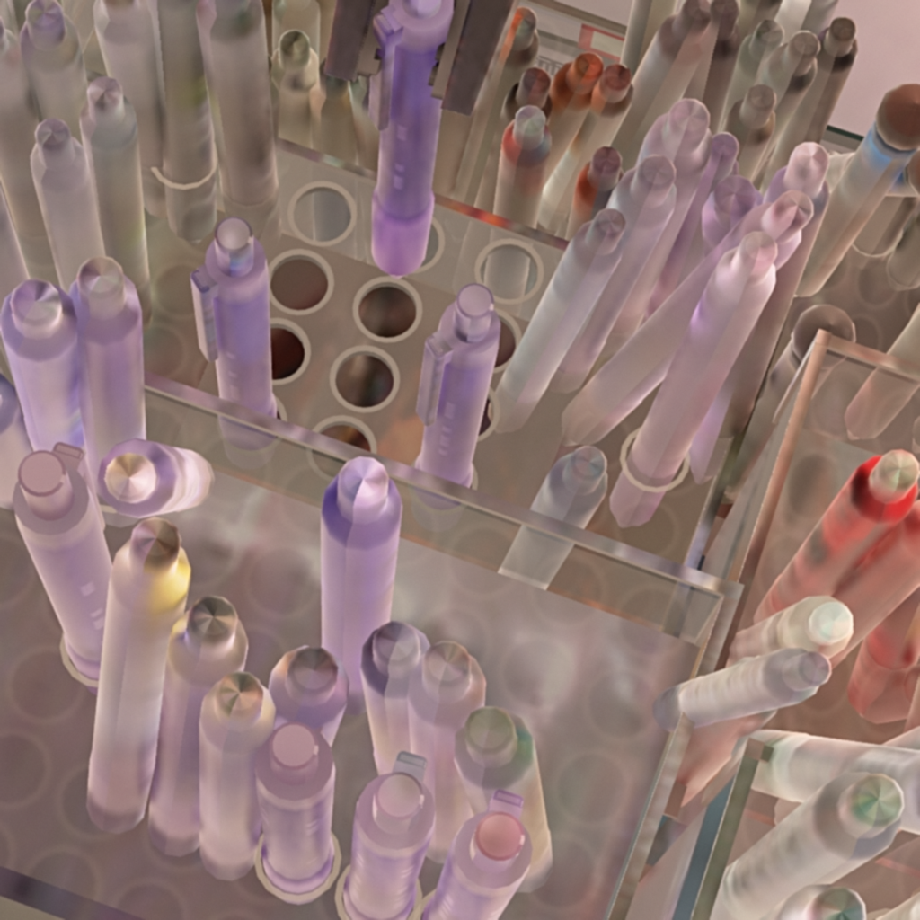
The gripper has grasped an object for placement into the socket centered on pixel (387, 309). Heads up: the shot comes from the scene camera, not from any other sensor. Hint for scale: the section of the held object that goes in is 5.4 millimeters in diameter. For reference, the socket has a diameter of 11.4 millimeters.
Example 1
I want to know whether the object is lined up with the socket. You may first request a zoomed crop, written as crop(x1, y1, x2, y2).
crop(320, 210, 480, 370)
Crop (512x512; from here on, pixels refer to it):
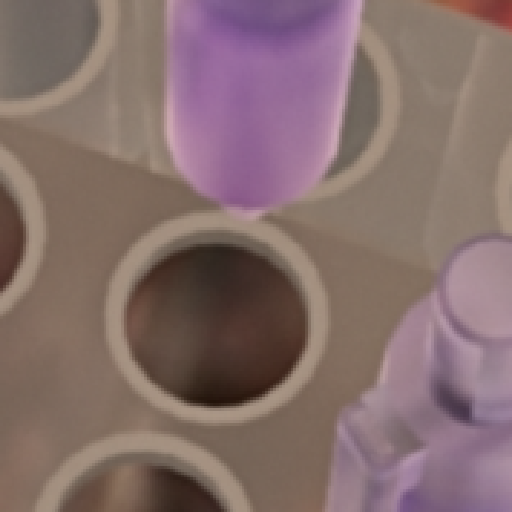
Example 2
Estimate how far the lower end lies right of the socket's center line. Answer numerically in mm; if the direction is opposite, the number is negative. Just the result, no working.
+1.2
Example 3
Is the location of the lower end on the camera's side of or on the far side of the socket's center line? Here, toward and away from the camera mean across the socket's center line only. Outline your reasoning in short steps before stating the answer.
Lower end at (244, 211), socket at (216, 317)
Gap along the axis ≈ 4.9 mm
Pushed straight in, it lands at (242, 236)
Its miss has a component of 82.4 px away from the camera
Scale that way ≈ 15.45 px/mm
Offset = 82.4 / 15.45 = 5.3 mm
=> far side
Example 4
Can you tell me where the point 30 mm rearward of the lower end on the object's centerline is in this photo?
(259, 50)
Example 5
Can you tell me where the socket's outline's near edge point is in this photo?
(209, 407)
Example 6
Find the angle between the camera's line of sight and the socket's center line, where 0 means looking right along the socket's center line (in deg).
18°
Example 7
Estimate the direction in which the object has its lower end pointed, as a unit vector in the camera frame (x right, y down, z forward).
[-0.05, 0.25, 0.97]
